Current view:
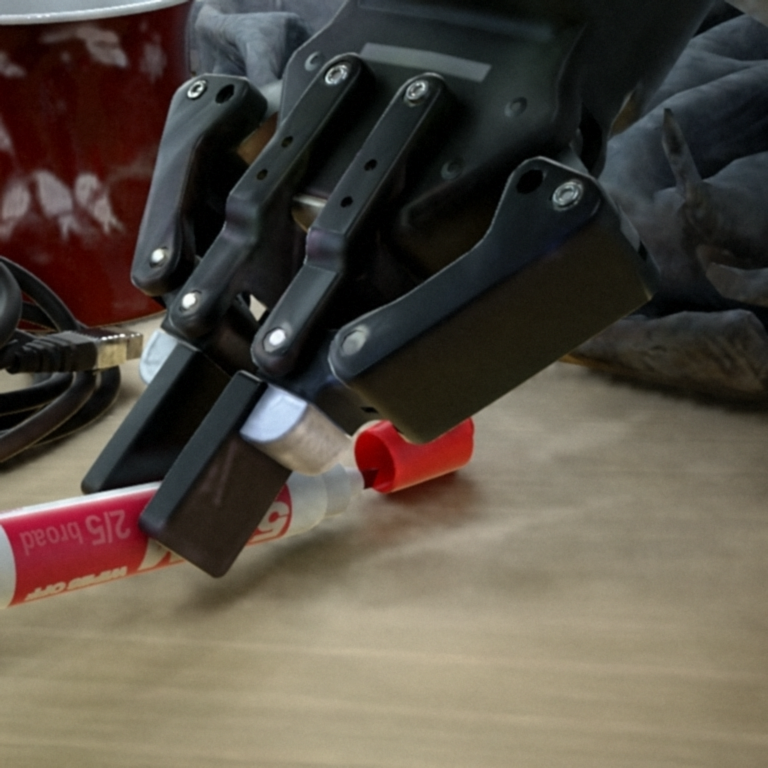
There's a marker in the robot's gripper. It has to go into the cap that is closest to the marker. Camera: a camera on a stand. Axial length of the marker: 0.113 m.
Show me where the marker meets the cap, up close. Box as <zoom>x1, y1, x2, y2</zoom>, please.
<zoom>280, 380, 430, 530</zoom>
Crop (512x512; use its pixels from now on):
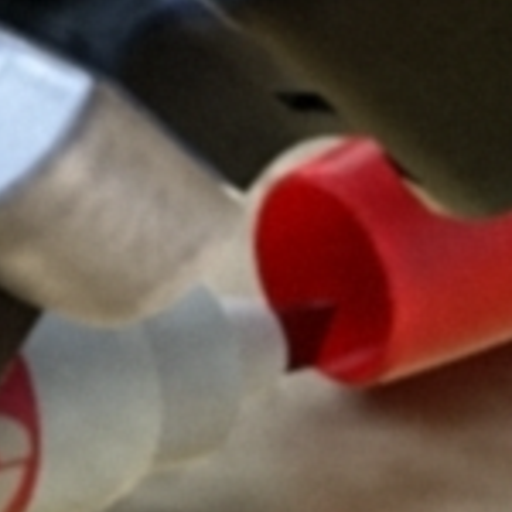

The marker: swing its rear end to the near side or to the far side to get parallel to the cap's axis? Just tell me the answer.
Far side

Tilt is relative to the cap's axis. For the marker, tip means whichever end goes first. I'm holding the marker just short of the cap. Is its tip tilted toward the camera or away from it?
Away from the camera.

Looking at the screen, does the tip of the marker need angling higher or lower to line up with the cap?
Higher

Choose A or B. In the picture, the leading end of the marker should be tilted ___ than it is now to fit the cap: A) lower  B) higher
B

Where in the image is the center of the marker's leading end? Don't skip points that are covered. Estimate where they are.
(327, 318)

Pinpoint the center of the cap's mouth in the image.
(325, 279)

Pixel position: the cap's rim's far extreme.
(270, 304)

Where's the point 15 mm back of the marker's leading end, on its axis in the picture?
(154, 356)

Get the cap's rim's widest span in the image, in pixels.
206

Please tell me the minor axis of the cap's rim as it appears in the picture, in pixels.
121

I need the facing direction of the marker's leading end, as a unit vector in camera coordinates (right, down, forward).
[0.75, -0.12, 0.65]

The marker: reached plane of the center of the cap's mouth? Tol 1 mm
Yes

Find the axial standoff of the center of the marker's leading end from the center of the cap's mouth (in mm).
0.9

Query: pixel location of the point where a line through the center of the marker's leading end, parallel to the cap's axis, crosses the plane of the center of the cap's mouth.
(337, 314)
